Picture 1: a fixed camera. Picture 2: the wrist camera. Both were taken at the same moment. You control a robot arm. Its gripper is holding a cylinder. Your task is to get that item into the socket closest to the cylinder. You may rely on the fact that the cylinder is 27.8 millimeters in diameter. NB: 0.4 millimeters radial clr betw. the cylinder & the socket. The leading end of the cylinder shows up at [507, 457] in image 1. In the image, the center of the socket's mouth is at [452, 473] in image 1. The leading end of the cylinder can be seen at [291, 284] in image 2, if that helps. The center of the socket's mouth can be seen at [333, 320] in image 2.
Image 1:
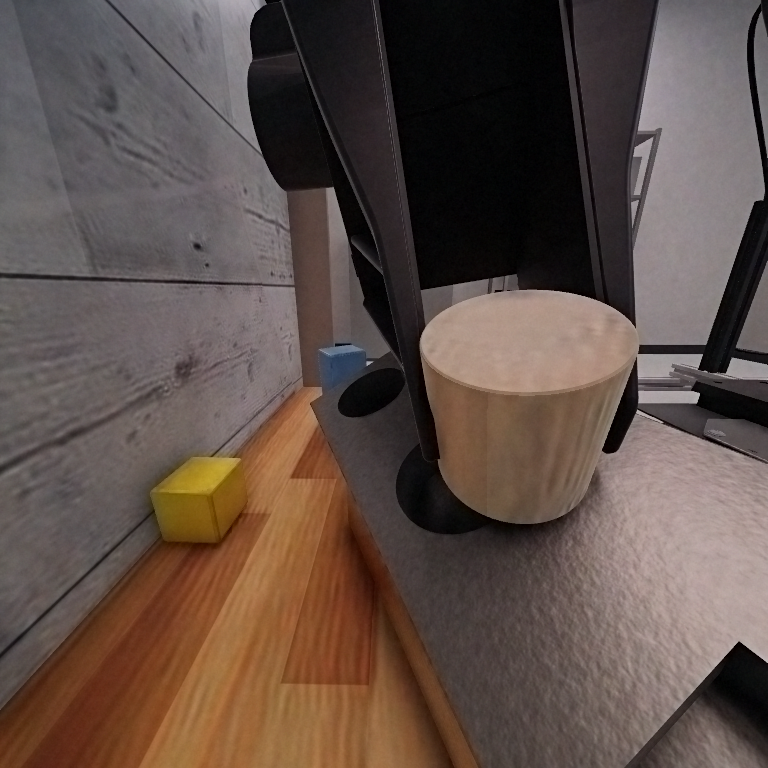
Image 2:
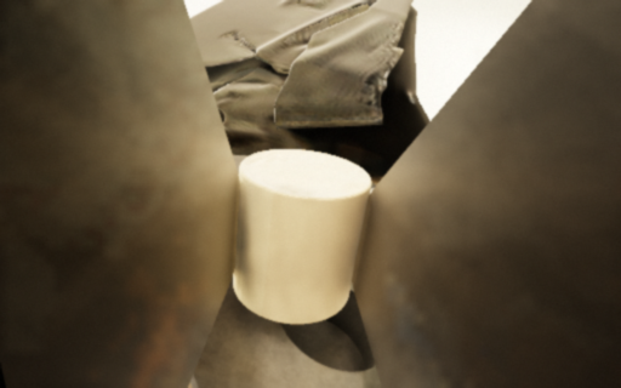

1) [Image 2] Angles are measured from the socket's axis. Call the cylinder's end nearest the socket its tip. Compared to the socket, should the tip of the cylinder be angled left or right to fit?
Left.
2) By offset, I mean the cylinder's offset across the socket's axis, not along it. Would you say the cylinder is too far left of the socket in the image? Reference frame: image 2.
Yes
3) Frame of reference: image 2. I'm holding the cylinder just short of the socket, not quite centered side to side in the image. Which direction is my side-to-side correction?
Rightward.
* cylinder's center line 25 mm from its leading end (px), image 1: [514, 355]
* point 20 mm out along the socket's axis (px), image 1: [423, 411]
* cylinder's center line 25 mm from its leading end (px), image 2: [303, 189]
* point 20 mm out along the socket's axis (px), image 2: [366, 257]
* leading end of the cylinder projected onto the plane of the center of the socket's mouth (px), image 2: [285, 299]
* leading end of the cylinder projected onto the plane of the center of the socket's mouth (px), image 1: [512, 472]
